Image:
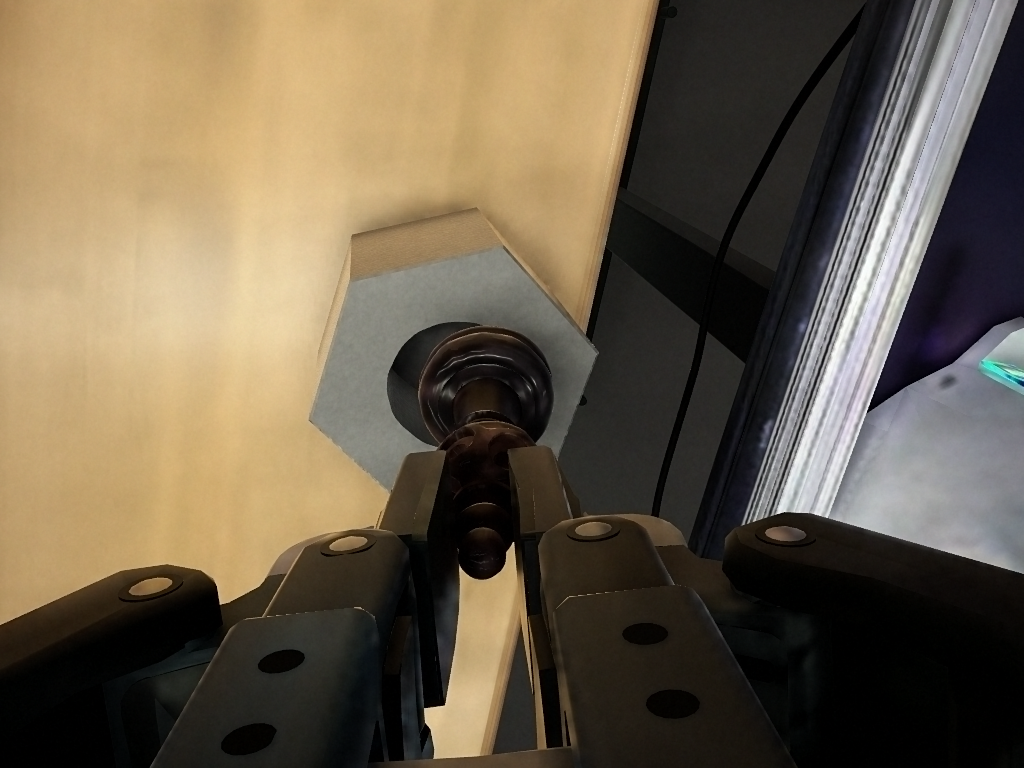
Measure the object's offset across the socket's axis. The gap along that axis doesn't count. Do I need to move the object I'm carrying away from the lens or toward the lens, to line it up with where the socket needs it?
I need to move it away from the lens.

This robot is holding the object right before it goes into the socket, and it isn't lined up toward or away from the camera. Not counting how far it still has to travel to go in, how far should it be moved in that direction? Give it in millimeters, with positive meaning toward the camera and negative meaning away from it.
-4.4 mm

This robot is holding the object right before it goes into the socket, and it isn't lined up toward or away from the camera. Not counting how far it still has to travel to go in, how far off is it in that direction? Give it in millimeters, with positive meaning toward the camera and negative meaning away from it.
+4.4 mm

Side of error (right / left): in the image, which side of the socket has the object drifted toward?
Right

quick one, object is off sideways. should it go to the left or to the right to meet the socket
to the left

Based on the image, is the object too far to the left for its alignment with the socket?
No

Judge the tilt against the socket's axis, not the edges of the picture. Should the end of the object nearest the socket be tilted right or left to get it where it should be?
left

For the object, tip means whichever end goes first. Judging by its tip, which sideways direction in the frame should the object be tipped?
Left

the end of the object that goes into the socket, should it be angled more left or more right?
left
